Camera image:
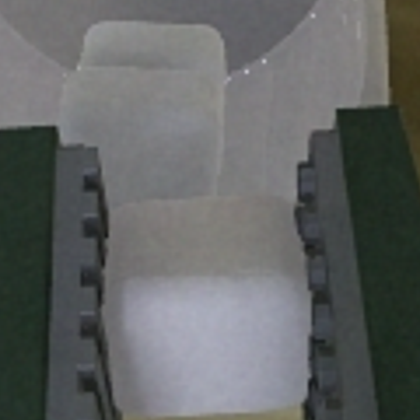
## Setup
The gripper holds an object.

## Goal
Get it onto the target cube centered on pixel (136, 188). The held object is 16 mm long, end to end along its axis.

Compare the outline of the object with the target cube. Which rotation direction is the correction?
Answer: Clockwise

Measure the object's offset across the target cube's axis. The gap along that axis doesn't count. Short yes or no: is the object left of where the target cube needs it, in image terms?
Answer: No

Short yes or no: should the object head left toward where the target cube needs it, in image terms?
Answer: Yes

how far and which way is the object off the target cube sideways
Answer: 6.5 mm right

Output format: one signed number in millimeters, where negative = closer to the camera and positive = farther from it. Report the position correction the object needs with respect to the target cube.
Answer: 2.7

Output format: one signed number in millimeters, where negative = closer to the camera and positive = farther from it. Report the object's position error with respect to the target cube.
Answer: -2.7
